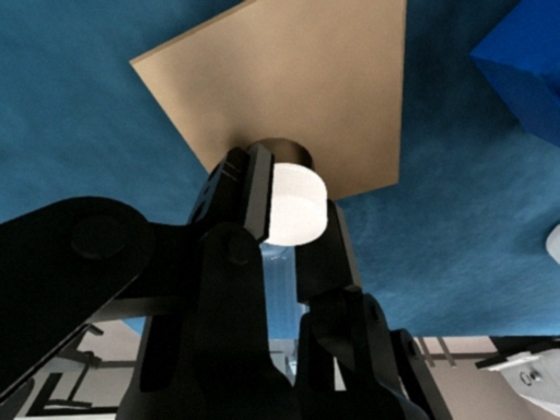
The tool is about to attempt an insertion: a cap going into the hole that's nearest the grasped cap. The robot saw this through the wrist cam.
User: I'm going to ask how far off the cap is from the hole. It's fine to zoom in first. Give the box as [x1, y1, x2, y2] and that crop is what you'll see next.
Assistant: [190, 80, 340, 230]
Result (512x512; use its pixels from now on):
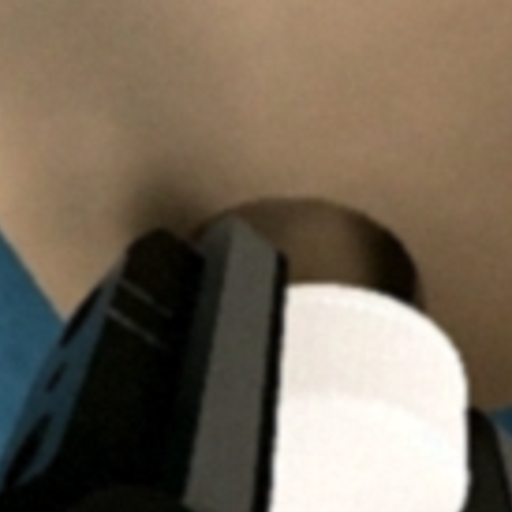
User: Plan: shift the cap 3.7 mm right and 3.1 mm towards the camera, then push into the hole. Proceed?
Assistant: No. That move goes the wrong way. Swing the cap's rear end 6.6° right and 7.0° towards the camera, pivoting on its leading end. Move the cap 3.7 mm left and 3.1 mm towards the camera. Then guide it straight in.
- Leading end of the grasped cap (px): (325, 392)
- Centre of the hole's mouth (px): (290, 326)
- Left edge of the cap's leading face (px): (190, 388)
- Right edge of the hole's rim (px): (426, 318)
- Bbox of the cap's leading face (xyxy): [188, 283, 464, 474]
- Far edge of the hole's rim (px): (298, 425)
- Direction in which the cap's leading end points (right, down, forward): [0.08, -0.78, 0.62]
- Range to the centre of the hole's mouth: 9.1 cm
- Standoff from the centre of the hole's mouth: 9.2 mm
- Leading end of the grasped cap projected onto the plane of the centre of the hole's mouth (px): (321, 345)
